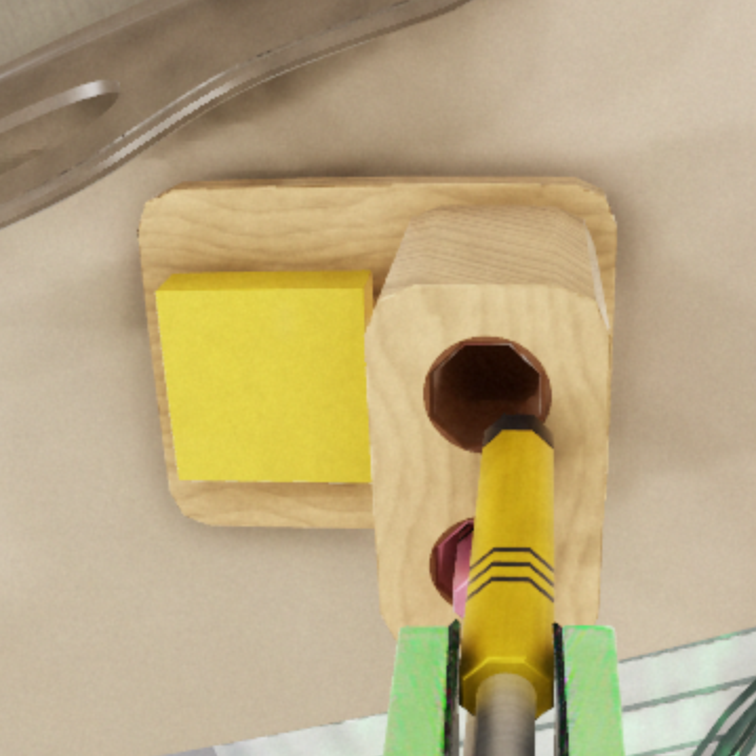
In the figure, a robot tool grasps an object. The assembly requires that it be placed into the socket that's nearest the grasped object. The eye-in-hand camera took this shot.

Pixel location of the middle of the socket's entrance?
(487, 396)
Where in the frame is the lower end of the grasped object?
(518, 442)
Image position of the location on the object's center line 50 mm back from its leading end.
(511, 591)
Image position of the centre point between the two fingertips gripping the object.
(508, 682)
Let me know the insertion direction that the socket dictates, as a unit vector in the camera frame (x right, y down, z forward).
[0.03, -0.44, 0.90]
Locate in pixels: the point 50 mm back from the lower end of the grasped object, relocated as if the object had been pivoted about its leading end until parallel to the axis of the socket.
(513, 583)
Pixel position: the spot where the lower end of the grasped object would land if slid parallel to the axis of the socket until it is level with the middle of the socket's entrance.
(518, 437)
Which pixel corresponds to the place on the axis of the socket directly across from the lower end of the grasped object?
(486, 400)
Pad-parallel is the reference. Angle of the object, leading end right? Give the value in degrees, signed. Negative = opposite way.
1
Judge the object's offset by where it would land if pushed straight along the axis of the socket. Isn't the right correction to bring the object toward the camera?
Yes
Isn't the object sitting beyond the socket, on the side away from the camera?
Yes
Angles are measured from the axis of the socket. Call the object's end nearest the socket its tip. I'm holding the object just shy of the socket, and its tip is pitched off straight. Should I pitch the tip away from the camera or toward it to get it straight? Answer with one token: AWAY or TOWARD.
AWAY
